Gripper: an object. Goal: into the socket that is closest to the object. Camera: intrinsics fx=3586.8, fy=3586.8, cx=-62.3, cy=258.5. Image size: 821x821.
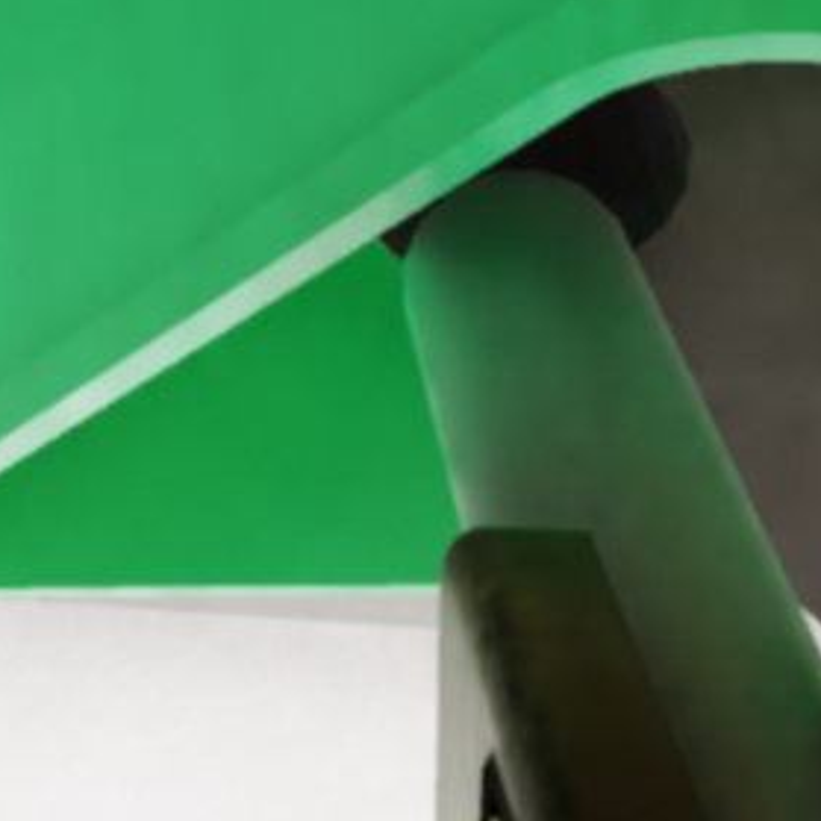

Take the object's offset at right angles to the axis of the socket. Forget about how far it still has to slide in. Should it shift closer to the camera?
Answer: Yes

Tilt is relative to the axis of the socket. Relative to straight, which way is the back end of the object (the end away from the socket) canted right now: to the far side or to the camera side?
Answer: Camera side

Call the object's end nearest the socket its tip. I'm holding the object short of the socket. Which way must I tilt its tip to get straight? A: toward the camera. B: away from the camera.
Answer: A
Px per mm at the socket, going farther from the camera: 12.2
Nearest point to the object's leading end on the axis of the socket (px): (577, 209)
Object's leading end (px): (515, 272)
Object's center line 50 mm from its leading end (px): (615, 550)
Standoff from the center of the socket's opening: 6 mm
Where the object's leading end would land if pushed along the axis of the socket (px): (505, 229)
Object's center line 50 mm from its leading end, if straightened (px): (613, 728)
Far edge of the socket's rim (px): (590, 269)
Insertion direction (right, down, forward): [0.02, -0.52, 0.85]
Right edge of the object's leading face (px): (627, 245)

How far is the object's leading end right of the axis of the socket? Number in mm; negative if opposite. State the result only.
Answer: -5

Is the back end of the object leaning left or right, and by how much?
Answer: Right, 3°

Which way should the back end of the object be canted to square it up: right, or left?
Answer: It should be canted left.
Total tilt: 13°
